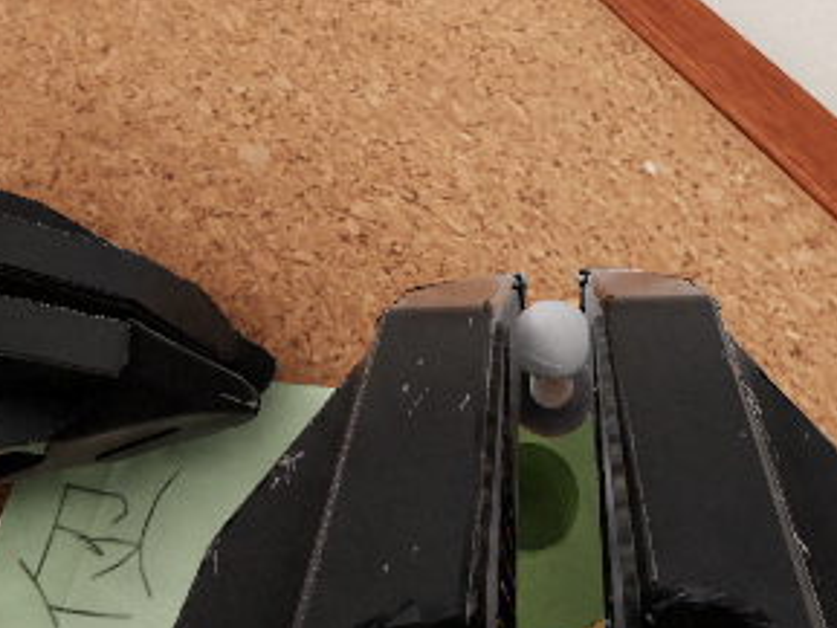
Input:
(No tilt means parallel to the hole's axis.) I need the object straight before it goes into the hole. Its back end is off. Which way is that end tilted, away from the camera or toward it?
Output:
Toward the camera.
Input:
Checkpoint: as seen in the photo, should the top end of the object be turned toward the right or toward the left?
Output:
right
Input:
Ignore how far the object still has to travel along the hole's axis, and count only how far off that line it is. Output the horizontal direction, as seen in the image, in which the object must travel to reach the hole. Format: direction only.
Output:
left
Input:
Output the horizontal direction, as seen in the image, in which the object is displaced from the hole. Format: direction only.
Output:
right
